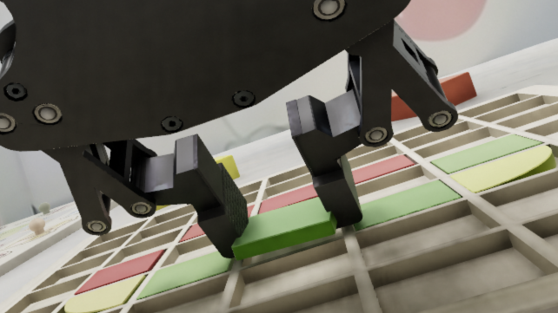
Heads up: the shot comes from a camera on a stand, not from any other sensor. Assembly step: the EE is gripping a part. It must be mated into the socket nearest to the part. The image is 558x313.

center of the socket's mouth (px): (291, 238)
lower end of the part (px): (289, 231)
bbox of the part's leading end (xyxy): [235, 204, 339, 261]
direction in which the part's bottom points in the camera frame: [0.35, 0.93, 0.07]
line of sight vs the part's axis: 75°
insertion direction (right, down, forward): [0.35, 0.94, 0.02]
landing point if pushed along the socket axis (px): (293, 240)

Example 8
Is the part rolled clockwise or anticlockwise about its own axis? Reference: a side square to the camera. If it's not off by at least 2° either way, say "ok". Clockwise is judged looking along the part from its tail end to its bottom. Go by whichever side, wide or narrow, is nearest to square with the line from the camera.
clockwise

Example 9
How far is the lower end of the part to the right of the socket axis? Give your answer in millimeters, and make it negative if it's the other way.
0.2

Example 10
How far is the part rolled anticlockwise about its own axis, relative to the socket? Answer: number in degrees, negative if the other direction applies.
-7

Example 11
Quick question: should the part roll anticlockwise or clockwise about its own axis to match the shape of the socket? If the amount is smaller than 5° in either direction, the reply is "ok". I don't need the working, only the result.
anticlockwise

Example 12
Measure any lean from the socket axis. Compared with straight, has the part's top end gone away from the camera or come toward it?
Toward

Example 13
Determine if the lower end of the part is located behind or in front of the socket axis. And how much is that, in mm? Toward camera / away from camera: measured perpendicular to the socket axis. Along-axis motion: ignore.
3.1 mm in front

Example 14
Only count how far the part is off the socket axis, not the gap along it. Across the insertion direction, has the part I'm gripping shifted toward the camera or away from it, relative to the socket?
It has shifted toward the camera.
